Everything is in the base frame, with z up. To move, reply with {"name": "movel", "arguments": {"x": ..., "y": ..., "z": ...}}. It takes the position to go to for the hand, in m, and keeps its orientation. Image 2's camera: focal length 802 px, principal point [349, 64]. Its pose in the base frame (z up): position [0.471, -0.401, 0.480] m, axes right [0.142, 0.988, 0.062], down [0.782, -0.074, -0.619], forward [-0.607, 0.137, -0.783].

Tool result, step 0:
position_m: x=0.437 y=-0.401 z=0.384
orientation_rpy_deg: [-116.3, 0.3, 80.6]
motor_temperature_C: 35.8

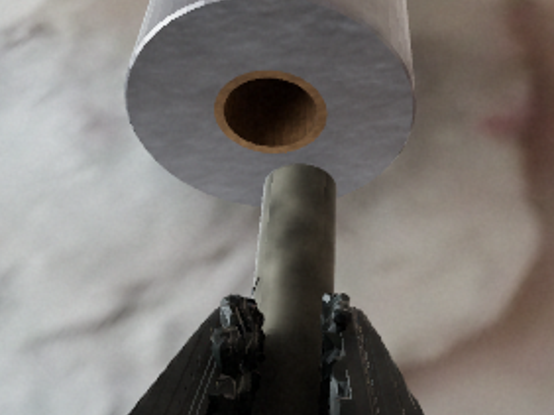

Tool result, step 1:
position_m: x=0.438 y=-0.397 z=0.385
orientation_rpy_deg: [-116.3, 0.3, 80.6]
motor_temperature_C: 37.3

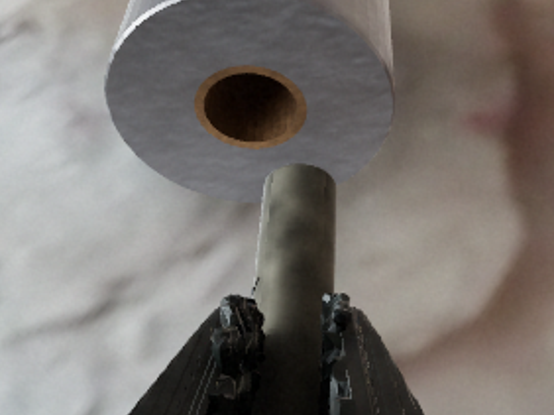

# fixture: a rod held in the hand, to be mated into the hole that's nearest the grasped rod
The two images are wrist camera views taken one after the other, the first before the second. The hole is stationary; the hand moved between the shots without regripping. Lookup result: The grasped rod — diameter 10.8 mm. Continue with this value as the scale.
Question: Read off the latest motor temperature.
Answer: 37.3 C

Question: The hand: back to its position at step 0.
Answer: {"name": "movel", "arguments": {"x": 0.437, "y": -0.401, "z": 0.384}}
